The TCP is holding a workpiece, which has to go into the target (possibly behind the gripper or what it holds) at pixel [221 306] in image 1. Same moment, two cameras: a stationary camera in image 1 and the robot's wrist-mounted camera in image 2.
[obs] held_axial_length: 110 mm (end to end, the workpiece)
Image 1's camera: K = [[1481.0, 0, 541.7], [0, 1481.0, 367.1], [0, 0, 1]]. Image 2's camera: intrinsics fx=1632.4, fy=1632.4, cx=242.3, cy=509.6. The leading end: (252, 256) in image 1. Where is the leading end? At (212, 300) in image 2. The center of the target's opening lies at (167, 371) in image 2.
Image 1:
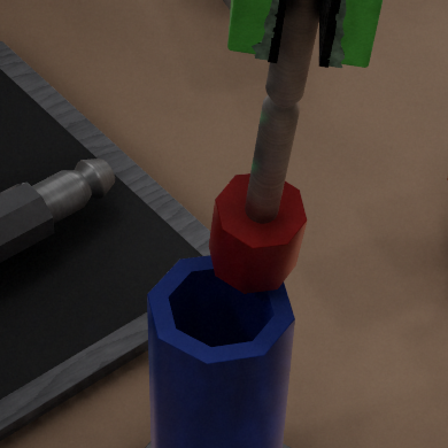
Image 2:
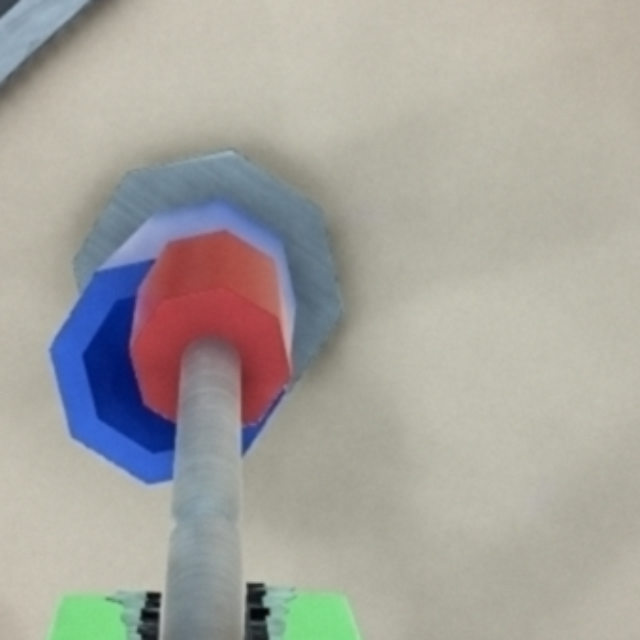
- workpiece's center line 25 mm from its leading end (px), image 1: (263, 199)
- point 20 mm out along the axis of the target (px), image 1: (223, 246)
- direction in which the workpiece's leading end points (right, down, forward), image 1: [-0.26, 0.41, 0.87]
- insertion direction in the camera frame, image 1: [-0.19, 0.59, 0.78]
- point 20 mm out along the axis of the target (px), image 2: (152, 402)
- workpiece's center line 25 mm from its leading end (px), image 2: (210, 377)
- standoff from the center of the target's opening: 5.0 mm
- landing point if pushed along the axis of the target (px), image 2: (215, 294)
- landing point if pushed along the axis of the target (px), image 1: (251, 270)
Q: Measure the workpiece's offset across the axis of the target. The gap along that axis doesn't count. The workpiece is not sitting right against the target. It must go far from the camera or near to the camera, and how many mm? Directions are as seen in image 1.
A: Near to the camera, by 10.6 mm.
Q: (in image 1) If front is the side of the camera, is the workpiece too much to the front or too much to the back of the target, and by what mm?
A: Too much to the back, 10.6 mm.
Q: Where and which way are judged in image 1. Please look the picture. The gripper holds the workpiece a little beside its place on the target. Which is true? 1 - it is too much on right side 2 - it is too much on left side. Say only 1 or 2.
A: 1
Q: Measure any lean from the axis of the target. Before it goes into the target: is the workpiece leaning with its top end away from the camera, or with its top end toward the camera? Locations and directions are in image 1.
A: toward
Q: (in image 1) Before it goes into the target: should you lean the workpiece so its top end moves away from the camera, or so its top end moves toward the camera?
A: away
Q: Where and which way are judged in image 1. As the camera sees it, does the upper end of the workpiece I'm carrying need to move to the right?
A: No
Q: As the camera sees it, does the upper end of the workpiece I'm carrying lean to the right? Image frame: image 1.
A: Yes
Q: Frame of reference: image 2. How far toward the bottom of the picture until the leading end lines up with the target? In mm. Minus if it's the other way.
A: +10.4
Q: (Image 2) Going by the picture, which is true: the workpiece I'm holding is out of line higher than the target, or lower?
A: higher
